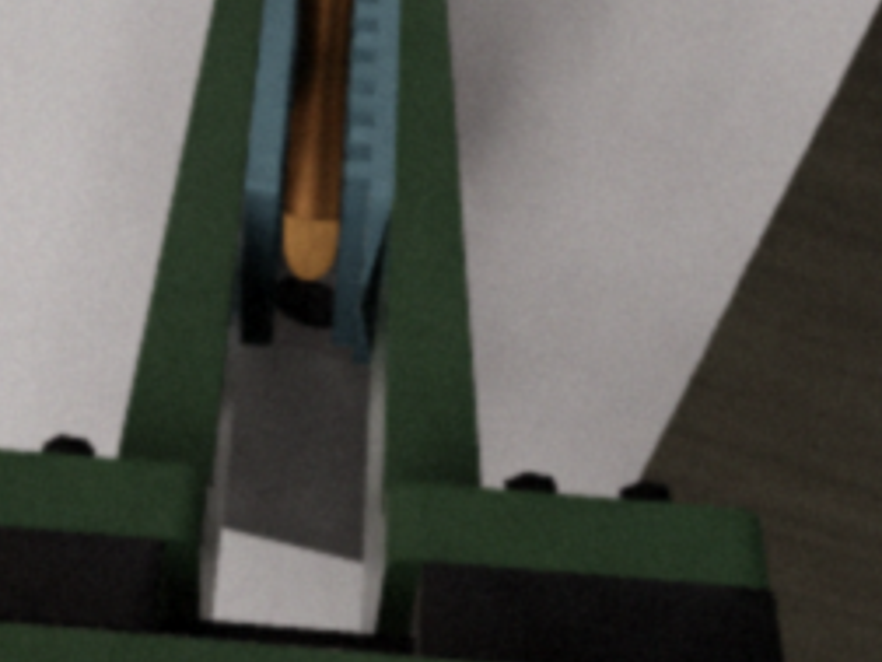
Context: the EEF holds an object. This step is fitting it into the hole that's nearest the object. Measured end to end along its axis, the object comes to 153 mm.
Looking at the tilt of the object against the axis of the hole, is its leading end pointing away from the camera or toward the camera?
Toward

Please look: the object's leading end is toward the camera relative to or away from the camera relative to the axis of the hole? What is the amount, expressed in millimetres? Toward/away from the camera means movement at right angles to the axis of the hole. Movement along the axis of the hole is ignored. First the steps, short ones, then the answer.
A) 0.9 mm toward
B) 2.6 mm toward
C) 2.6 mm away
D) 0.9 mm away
Leading end at (307, 280), hole at (309, 302)
Gap along the axis ≈ 4.9 mm
Pushed straight in, it lands at (296, 311)
Its miss has a component of 13.3 px toward the camera
Scale that way ≈ 5.18 px/mm
Offset = 13.3 / 5.18 = 2.6 mm
Answer: B

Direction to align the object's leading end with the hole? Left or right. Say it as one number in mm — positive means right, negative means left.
+1.1

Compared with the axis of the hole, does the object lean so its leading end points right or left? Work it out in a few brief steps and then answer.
Leading end at (307, 280)
30 mm back along its center line: (327, 38)
If it were straight, that would be at (386, 67)
The difference has a component of 65.5 px left
At about 9.33 px/mm, that's 65.5 / 9.33 = 7.0 mm
Its tail end leans asin(7.0 / 30) = 13° that way, so its leading end points right
Answer: Right
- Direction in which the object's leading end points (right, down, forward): [-0.06, 0.90, 0.44]
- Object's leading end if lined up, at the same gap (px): (321, 271)
